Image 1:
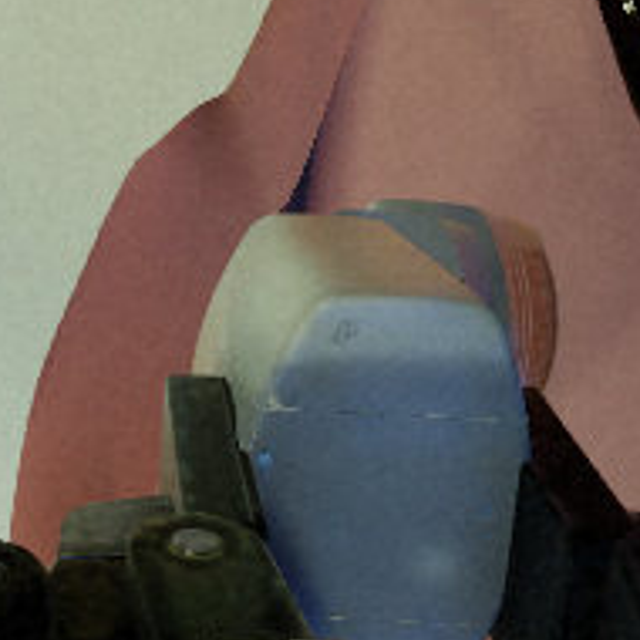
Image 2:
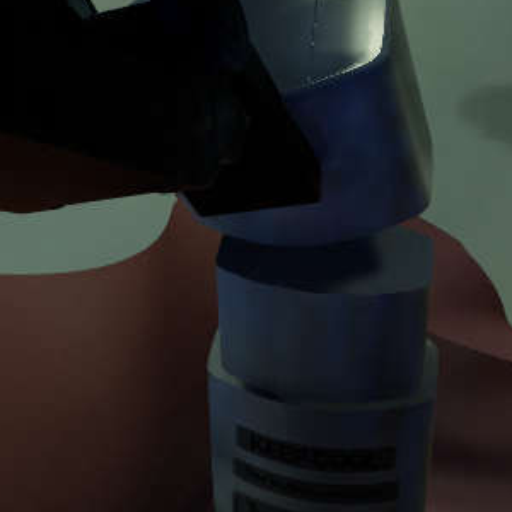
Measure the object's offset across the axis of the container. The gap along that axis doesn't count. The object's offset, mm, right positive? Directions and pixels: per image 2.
-3 mm
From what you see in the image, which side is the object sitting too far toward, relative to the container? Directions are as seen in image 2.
The left
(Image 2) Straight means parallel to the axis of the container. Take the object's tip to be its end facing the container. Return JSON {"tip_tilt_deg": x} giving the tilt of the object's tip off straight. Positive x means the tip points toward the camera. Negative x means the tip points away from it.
{"tip_tilt_deg": -24}
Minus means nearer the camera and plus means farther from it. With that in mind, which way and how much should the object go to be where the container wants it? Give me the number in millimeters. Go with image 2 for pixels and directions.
-5 mm
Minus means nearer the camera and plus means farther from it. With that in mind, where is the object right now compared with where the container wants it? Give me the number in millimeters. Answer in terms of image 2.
+5 mm
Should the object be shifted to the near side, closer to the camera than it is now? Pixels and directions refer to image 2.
Yes
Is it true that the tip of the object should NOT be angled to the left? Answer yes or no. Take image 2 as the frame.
no
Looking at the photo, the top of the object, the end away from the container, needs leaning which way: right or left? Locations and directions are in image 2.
right
